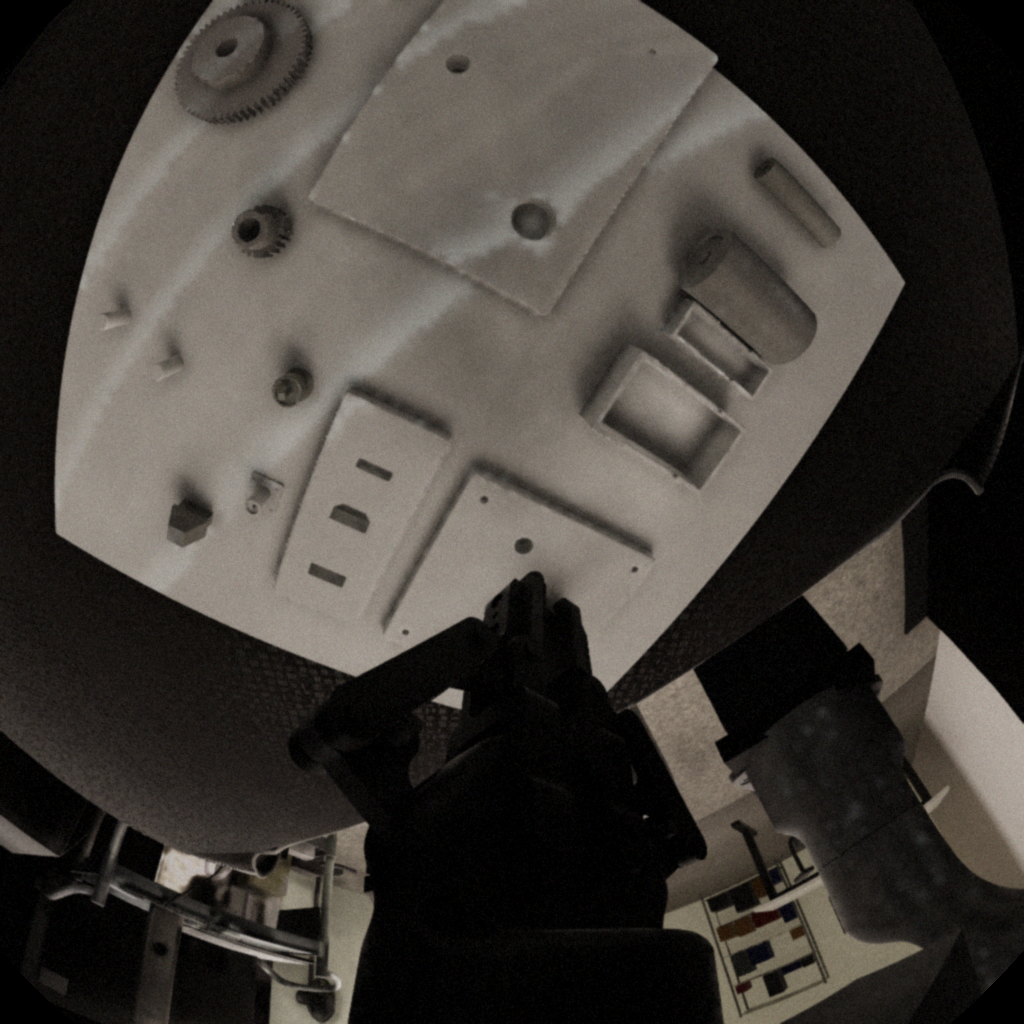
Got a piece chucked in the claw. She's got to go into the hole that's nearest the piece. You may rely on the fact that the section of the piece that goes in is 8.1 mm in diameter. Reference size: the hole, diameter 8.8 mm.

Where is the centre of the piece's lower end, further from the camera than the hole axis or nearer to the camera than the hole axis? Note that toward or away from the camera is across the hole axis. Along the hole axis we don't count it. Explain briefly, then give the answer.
Leading end at (534, 578), hole at (523, 546)
Gap along the axis ≈ 29.8 mm
Pushed straight in, it lands at (524, 541)
Its miss has a component of 3.9 px nearer to the camera
Scale that way ≈ 1.73 px/mm
Offset = 3.9 / 1.73 = 2.3 mm
=> Nearer
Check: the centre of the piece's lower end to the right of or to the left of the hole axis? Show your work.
Leading end at (534, 578), hole at (523, 546)
Gap along the axis ≈ 29.8 mm
Pushed straight in, it lands at (524, 541)
Its miss has a component of 1.9 px to the right
Scale that way ≈ 2.08 px/mm
Offset = 1.9 / 2.08 = 0.9 mm
=> Right
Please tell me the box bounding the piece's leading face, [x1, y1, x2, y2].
[524, 570, 543, 586]
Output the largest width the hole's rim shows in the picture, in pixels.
18
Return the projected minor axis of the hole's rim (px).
15
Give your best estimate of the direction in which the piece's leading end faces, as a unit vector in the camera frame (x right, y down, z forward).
[0.00, -0.41, 0.91]
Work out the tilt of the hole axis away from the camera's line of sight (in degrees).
34
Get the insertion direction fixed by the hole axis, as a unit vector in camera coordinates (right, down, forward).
[-0.11, -0.48, 0.87]
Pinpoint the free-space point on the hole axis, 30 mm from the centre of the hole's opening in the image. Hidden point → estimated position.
(533, 583)
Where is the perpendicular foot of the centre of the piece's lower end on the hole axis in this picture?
(532, 583)
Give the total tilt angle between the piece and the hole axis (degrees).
7
